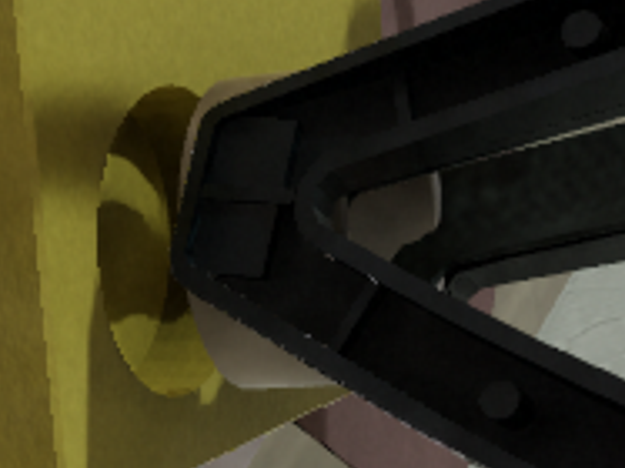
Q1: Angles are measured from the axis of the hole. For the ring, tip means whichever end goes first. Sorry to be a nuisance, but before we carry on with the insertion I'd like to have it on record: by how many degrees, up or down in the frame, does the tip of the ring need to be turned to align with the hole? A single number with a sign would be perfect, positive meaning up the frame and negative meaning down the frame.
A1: +3°
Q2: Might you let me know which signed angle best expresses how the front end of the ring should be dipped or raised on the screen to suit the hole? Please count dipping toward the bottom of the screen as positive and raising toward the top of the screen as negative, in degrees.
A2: -3°
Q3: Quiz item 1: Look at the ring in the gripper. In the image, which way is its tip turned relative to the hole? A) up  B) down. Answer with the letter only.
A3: B
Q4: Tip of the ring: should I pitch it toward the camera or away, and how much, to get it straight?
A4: Away, 5°
